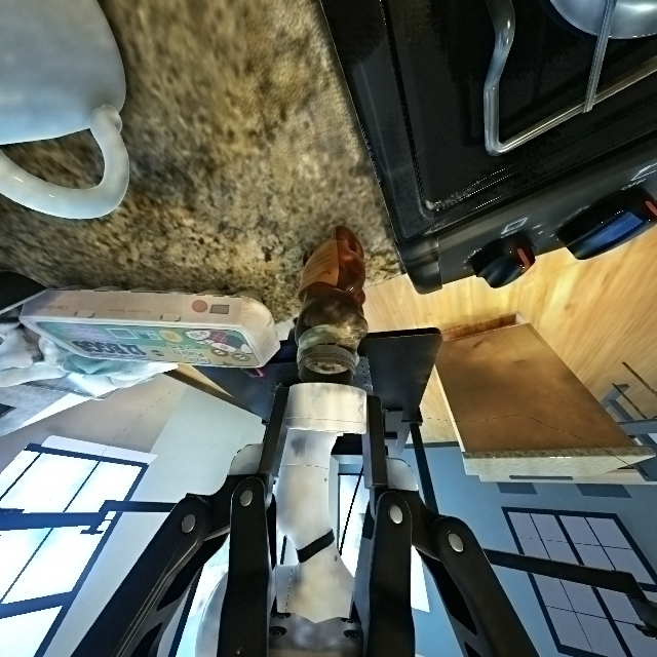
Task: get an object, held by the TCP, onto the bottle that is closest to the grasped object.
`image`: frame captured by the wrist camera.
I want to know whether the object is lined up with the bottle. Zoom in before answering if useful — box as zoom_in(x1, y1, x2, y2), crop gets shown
zoom_in(250, 310, 380, 440)
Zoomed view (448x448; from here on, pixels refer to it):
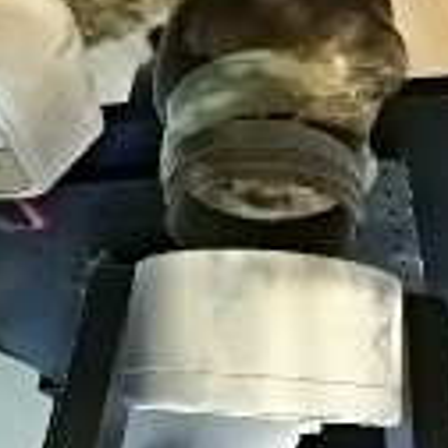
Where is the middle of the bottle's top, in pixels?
(262,229)
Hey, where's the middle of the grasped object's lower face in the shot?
(267,279)
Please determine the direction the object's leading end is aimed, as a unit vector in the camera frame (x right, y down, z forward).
[0.06, -0.88, 0.47]
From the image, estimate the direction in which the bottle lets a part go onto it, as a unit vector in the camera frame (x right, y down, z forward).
[0.06, -0.74, 0.67]
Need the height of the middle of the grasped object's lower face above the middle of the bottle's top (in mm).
10 mm
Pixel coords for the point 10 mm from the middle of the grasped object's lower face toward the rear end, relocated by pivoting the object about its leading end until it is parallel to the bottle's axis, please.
(263,344)
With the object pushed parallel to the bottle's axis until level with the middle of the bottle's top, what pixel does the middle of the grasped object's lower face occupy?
(271,221)
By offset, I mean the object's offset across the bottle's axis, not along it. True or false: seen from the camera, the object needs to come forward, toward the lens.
False
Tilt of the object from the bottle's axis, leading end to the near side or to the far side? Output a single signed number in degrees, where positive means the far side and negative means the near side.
-14
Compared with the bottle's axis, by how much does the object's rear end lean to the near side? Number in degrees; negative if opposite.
-14
